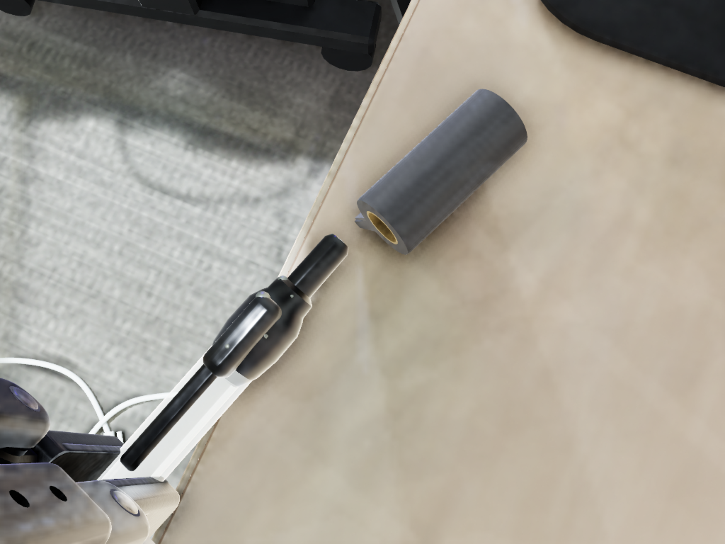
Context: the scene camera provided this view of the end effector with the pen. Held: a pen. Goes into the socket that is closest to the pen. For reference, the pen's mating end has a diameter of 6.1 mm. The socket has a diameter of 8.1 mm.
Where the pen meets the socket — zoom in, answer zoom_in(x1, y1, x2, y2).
zoom_in(210, 140, 440, 370)
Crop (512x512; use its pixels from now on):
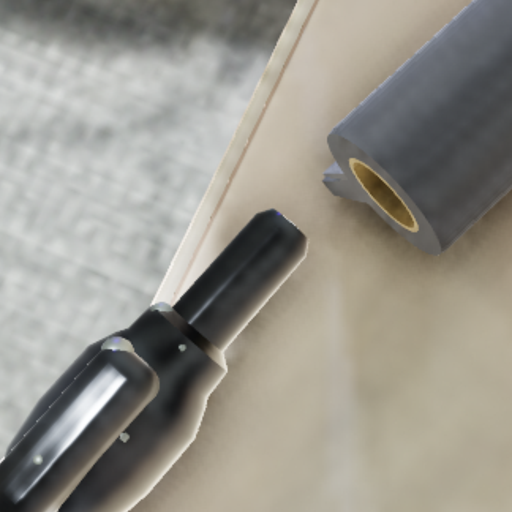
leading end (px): x=292, y=222
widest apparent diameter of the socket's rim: 88 px
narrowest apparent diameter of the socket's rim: 19 px
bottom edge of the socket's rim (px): x=413, y=227
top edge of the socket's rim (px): x=353, y=162
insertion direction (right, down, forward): [0.72, -0.68, 0.16]
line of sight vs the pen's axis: 86 deg
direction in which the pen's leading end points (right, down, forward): [0.66, -0.75, 0.05]
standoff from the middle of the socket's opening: 8.4 mm
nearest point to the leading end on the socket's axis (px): x=318, y=256
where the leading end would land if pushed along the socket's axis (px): x=358, y=161
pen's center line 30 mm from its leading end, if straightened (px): x=45, y=450
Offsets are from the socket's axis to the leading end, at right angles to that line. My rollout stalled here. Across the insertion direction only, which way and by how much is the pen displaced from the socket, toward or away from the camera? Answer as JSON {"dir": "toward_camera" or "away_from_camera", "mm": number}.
{"dir": "toward_camera", "mm": 2.2}
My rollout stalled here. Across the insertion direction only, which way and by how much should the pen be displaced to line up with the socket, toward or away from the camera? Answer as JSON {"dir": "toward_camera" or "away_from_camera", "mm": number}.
{"dir": "away_from_camera", "mm": 2.2}
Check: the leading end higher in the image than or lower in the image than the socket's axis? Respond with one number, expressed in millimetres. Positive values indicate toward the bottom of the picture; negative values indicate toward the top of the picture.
-3.9
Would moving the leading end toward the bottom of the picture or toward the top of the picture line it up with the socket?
down
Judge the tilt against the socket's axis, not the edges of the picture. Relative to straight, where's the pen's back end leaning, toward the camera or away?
It's leaning away from the camera.
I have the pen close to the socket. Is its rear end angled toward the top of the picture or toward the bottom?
Bottom
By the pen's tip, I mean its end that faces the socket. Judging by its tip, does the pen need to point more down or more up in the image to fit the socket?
down
